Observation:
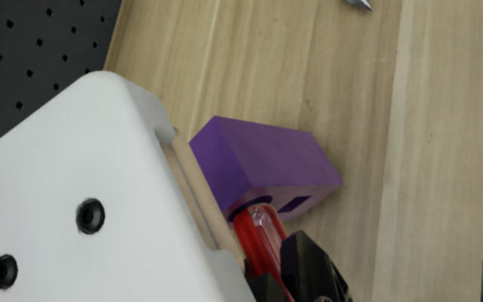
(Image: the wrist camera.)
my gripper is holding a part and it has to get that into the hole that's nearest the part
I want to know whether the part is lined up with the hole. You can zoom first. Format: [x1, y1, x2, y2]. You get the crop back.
[190, 180, 310, 300]
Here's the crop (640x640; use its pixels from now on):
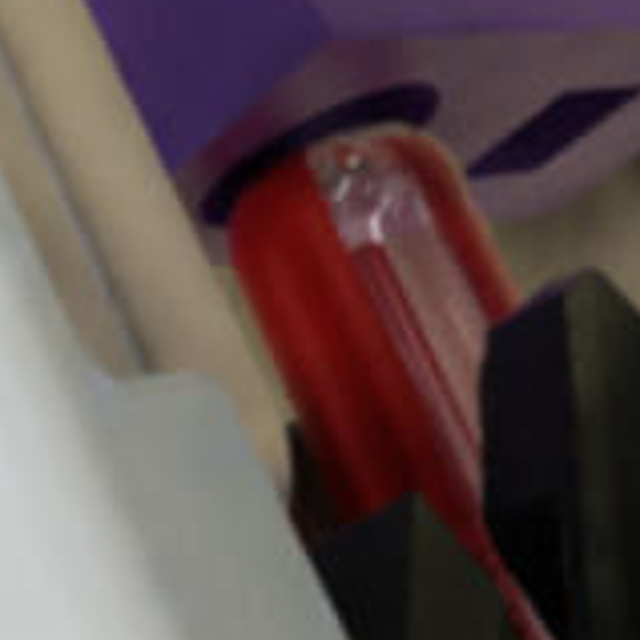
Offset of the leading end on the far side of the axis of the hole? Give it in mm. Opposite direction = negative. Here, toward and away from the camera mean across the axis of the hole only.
0.0
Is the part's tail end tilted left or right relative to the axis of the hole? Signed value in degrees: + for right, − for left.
-3
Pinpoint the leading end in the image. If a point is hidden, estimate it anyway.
(320, 162)
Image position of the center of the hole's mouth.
(320, 157)
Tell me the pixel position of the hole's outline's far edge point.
(337, 189)
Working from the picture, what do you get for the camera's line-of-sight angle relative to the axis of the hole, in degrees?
74
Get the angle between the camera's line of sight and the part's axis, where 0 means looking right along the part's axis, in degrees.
73
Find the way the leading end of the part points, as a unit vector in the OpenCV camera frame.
[-0.39, -0.81, 0.43]
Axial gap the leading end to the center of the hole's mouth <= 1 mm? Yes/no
Yes
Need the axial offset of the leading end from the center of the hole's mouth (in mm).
0.4
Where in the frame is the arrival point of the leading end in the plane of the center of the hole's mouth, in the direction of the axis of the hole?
(318, 158)
